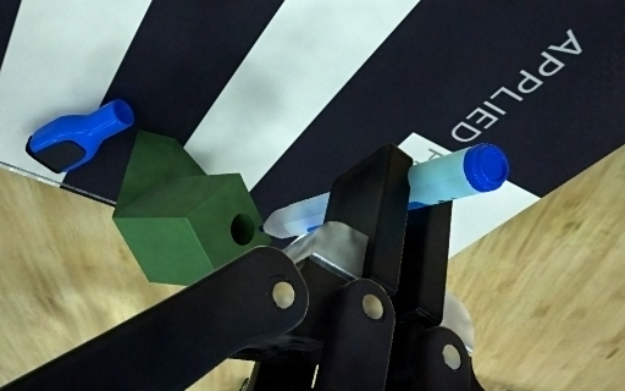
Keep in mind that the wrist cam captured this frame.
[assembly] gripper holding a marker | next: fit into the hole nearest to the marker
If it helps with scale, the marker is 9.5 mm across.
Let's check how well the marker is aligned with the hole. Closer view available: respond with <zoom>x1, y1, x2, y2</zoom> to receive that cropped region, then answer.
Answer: <zoom>170, 120, 390, 340</zoom>
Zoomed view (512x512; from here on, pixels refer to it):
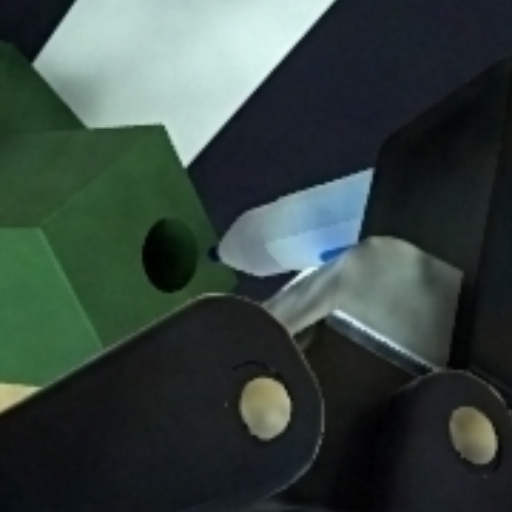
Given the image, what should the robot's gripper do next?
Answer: Tilt the marker's tail end 8° toward the bottom of the picture and 17° further from the camera, pivoting on its leading end. Move the marker 2.5 mm further from the camera. Then push it straight in.
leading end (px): (213, 255)
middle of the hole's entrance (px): (170, 254)
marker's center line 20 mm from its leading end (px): (286, 234)
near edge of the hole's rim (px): (142, 254)
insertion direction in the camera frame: [-0.76, 0.03, 0.65]
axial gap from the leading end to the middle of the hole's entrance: 11.2 mm
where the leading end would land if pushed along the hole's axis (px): (157, 254)
